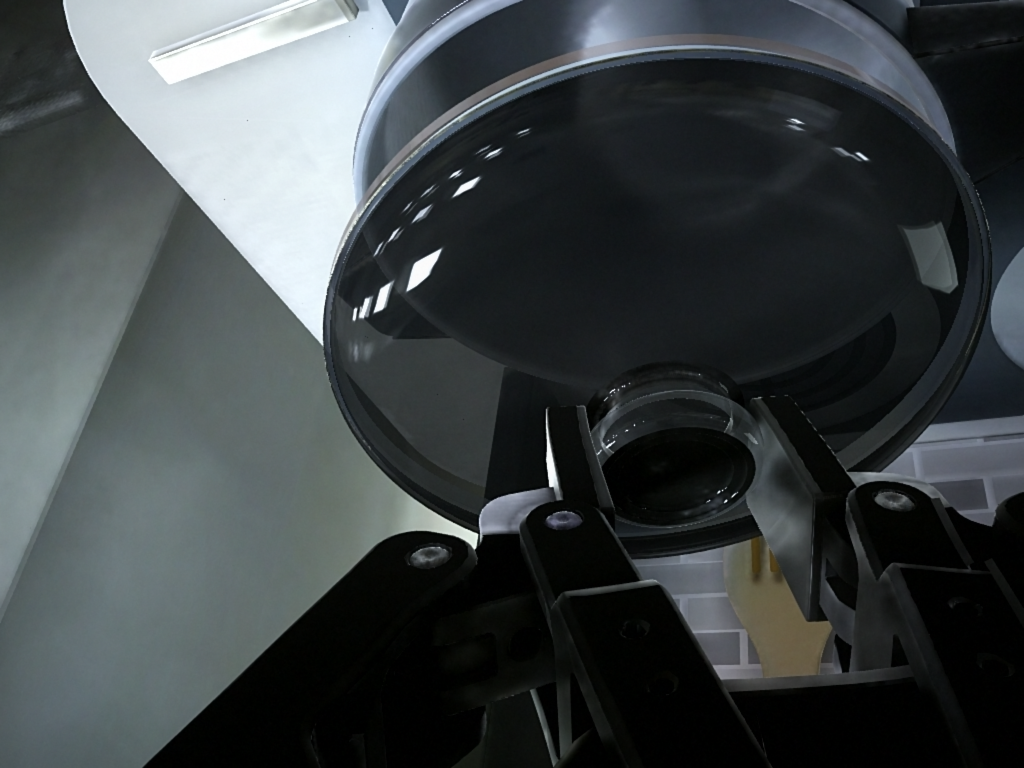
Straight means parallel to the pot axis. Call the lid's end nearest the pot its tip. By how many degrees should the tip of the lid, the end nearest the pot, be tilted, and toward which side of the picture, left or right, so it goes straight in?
9° to the right
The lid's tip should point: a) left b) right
b
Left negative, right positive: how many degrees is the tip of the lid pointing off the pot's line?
-9°
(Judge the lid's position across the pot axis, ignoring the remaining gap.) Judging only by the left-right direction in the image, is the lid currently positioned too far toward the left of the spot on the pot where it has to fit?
No
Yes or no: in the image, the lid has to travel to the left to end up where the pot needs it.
Yes
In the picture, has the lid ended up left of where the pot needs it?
No
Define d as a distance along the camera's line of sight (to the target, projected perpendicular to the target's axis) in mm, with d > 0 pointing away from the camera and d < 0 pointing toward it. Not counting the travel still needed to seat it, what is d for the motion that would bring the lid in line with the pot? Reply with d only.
0.8
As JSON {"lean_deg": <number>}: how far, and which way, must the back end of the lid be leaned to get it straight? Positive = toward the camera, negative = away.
{"lean_deg": -9}
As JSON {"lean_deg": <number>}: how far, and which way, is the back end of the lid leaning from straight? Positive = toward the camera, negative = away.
{"lean_deg": 9}
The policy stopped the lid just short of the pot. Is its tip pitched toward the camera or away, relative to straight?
Its tip is pitched away from the camera.
